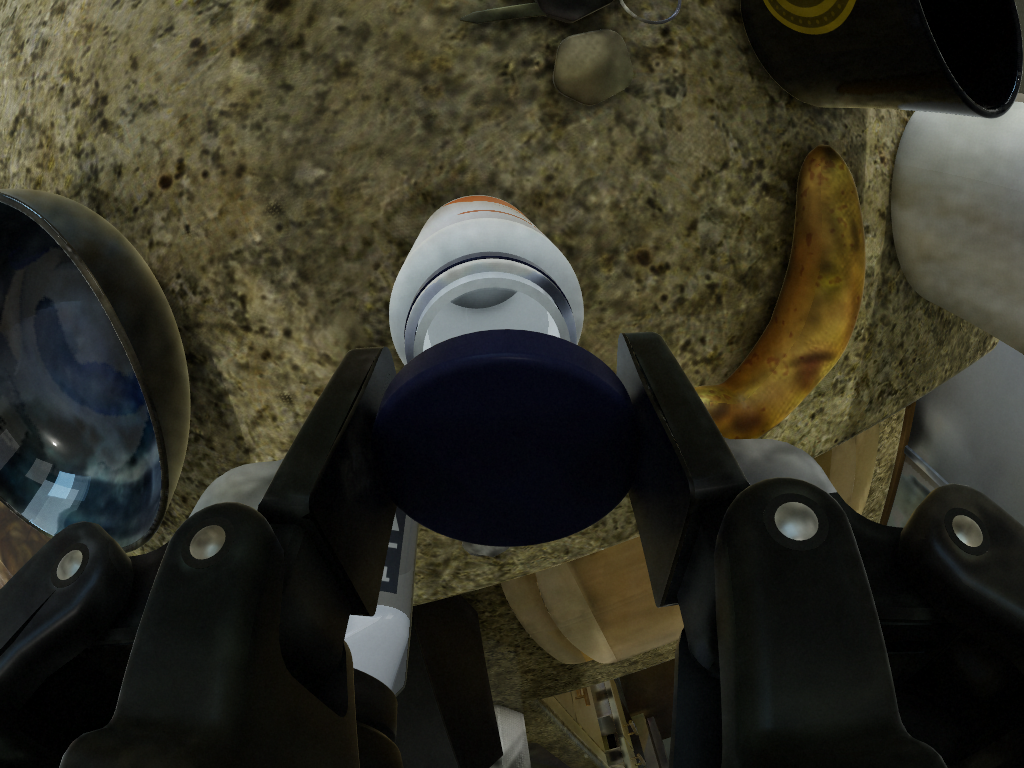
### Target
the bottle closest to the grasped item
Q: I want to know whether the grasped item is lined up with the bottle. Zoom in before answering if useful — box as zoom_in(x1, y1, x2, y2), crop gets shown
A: zoom_in(290, 160, 690, 560)
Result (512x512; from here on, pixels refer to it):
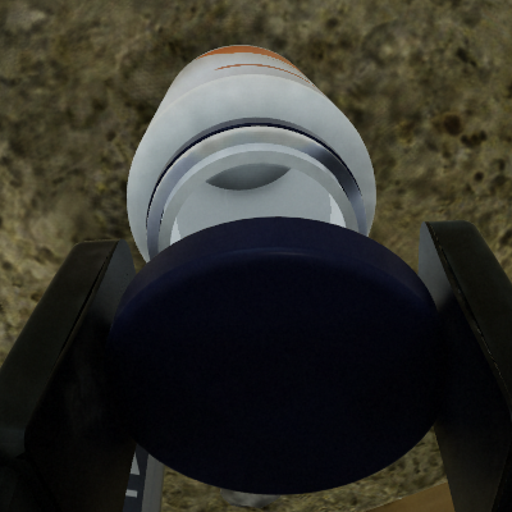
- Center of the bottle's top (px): (259, 249)
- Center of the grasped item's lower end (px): (277, 360)
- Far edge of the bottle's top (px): (273, 334)
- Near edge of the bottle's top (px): (244, 150)
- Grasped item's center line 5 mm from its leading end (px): (276, 391)
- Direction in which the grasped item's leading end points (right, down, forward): [-0.01, -0.60, 0.80]
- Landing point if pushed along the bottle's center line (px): (259, 249)
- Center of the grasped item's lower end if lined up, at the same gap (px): (277, 360)

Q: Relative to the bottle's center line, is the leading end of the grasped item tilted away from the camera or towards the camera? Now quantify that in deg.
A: 8° towards

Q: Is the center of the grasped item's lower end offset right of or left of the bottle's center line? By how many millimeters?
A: 0 mm
